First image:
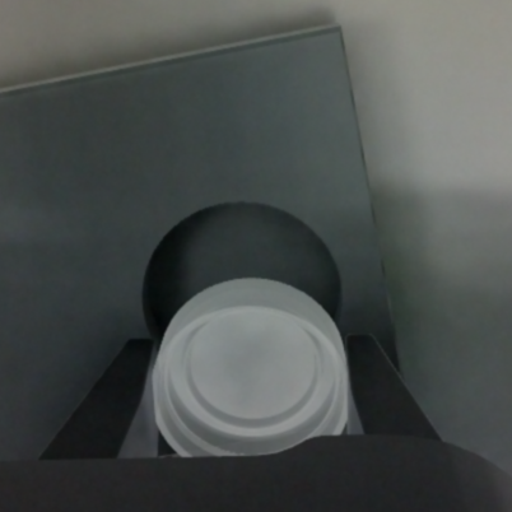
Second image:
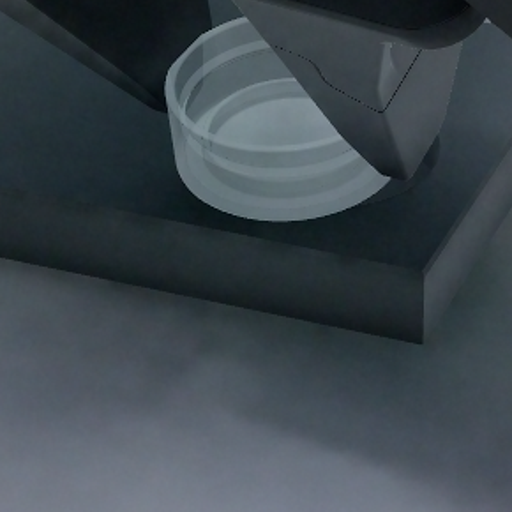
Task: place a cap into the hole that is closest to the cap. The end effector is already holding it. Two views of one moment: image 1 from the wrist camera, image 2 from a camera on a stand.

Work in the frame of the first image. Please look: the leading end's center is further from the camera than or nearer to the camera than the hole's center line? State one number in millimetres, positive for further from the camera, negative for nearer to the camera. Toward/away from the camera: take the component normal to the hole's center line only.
8.8

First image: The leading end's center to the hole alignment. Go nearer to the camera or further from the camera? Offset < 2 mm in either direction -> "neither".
Nearer

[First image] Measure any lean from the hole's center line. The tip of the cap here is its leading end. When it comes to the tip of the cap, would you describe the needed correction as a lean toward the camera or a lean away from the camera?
Away

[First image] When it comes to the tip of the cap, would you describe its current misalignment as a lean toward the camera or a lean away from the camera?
Toward
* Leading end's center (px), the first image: (252, 360)
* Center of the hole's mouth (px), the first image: (242, 299)
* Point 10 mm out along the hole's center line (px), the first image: (240, 319)
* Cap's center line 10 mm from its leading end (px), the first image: (250, 391)
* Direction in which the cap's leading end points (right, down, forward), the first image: [-0.01, -0.37, 0.93]
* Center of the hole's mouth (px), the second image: (315, 144)
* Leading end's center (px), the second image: (290, 153)
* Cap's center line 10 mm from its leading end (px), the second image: (285, 90)
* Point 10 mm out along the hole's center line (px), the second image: (316, 77)
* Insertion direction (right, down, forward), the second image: [0.01, 0.85, 0.52]
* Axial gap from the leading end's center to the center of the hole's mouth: 3.7 mm
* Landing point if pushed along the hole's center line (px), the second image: (290, 178)
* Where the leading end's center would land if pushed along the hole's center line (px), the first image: (253, 352)
